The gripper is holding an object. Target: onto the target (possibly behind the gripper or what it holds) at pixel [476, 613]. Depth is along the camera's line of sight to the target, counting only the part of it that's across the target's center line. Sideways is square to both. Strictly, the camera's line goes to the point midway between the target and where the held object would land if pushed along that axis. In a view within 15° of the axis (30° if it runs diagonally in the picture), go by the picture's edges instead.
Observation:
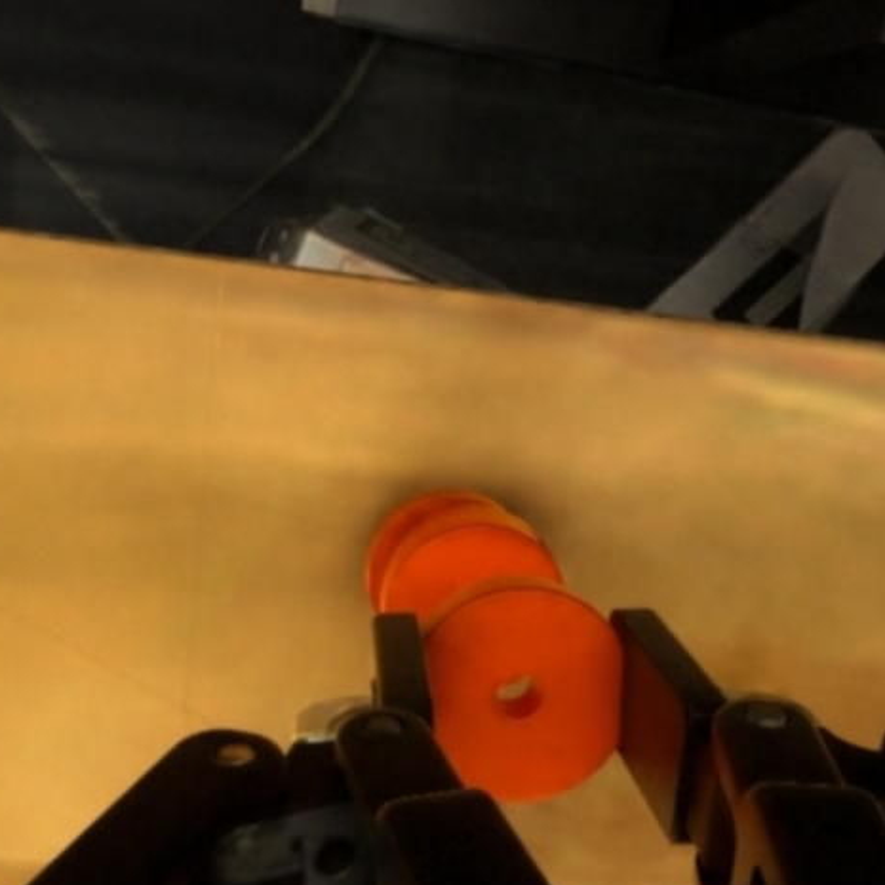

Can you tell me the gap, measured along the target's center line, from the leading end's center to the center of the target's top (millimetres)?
32.2 mm

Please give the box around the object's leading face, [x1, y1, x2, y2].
[402, 573, 617, 779]

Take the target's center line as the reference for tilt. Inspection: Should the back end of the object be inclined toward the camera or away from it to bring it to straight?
The back end should be inclined 8° away from the camera.

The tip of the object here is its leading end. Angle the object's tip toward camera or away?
toward

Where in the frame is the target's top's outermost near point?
(436, 535)

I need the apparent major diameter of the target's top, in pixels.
185 px

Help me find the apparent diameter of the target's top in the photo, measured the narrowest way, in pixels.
167 px

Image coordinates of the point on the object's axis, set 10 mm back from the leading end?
(520, 698)

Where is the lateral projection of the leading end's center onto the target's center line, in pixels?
(512, 681)

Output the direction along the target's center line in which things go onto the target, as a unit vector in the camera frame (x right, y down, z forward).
[-0.06, -0.35, 0.93]

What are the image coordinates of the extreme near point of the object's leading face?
(461, 586)

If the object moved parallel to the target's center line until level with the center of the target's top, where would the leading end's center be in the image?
(474, 611)

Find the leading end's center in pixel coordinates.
(510, 679)

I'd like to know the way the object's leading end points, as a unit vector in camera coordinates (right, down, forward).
[0.00, -0.24, 0.97]
